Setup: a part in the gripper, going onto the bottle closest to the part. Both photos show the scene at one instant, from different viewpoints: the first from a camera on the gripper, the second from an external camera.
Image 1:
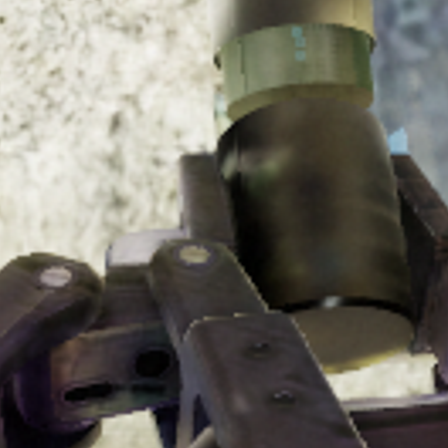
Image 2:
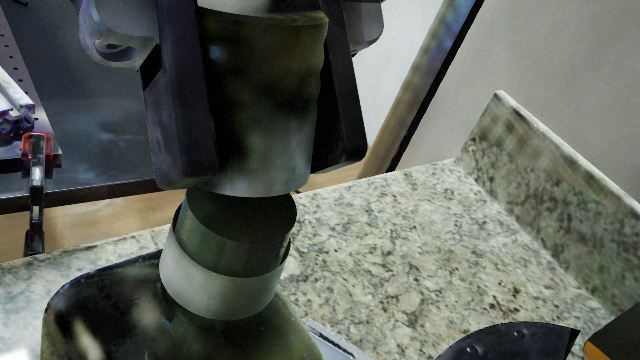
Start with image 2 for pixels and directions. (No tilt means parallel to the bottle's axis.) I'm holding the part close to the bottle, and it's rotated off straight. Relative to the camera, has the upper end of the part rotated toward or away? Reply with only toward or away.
away
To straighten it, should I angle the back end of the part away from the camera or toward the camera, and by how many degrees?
Toward the camera, 16 degrees
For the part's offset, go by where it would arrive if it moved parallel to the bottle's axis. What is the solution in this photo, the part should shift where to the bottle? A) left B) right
B
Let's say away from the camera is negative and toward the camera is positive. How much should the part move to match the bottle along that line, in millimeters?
+1 mm
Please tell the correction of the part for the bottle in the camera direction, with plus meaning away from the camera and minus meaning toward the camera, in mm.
-1 mm
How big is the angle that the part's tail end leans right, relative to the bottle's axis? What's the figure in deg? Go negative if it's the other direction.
-13
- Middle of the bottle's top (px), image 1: (300, 107)
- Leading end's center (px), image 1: (300, 150)
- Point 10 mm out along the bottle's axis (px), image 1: (304, 160)
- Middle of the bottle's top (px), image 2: (243, 201)
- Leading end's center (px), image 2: (244, 169)
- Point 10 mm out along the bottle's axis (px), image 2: (253, 171)
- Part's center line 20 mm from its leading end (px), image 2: (251, 86)
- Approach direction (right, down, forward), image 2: [-0.31, 0.73, 0.61]
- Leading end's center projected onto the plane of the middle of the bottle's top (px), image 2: (236, 195)
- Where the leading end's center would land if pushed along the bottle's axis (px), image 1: (296, 103)
